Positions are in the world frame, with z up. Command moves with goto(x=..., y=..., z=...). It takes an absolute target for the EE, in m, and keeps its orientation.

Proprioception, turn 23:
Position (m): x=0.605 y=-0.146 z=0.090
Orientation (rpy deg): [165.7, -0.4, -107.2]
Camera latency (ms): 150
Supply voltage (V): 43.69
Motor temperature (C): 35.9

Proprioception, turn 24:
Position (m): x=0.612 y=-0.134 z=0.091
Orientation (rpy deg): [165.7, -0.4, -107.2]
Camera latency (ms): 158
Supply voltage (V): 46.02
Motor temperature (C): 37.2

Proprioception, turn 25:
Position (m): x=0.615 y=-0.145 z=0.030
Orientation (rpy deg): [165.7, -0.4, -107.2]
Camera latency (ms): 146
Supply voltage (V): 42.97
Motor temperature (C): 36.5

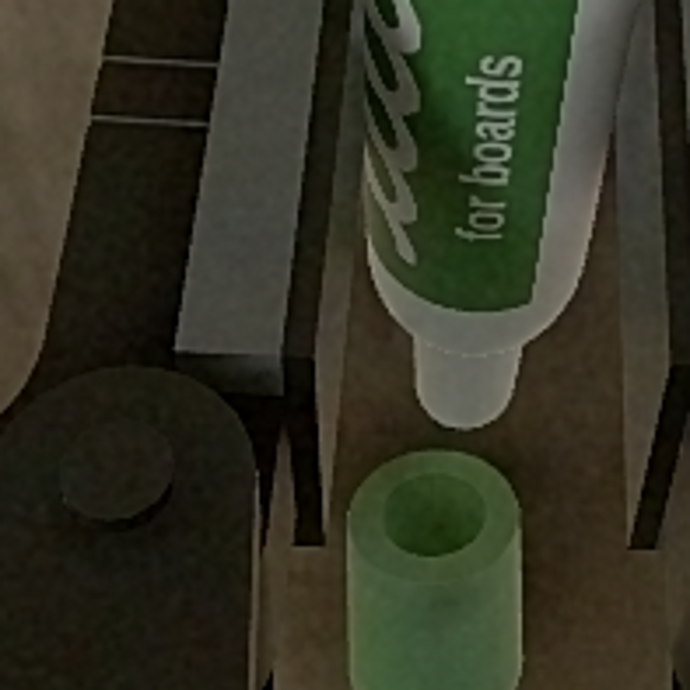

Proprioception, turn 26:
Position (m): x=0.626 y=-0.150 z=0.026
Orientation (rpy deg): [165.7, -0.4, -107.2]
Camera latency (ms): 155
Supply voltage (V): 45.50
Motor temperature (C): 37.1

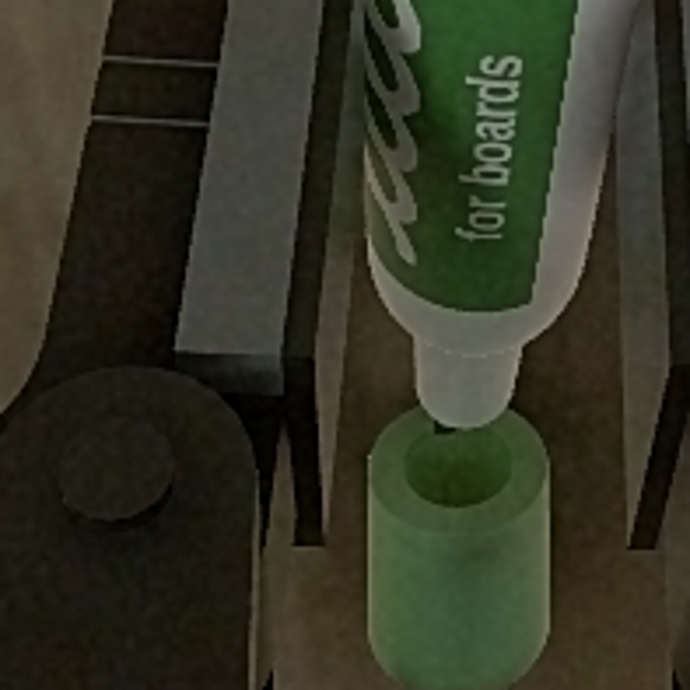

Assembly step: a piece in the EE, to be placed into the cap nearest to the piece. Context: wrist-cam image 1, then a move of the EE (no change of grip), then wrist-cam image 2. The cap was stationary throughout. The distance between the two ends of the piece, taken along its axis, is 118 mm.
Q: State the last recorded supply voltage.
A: 45.50 V
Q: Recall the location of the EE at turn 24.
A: x=0.612 y=-0.134 z=0.091
